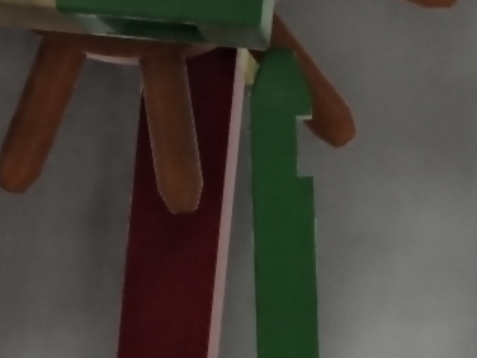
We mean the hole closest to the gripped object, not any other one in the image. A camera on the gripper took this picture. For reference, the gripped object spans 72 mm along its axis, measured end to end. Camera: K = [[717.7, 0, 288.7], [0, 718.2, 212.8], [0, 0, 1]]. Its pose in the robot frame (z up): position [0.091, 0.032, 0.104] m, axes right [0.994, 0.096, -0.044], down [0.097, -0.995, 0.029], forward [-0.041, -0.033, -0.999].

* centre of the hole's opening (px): (155, 29)
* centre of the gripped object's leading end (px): (279, 48)
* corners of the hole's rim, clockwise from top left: (106, 18), (188, 25), (199, 39), (125, 32)

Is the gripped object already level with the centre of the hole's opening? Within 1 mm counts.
yes
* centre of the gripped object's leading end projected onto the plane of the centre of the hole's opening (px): (279, 45)

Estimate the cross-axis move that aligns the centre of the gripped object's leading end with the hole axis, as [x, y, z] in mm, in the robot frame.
[-9.6, 0.0, 2.3]

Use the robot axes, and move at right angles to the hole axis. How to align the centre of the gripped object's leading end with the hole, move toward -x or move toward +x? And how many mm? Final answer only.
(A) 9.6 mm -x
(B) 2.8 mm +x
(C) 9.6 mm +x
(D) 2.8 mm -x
A

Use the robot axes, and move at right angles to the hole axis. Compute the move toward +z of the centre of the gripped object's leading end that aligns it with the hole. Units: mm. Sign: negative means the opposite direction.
2.3

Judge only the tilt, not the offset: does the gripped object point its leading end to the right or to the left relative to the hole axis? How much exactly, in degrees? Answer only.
left, 7.1°

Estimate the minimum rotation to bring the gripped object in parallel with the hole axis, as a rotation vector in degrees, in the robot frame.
[0, 0, -7]

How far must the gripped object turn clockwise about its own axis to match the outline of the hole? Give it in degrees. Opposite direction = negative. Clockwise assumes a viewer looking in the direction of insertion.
-0.7
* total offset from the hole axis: 9.9 mm
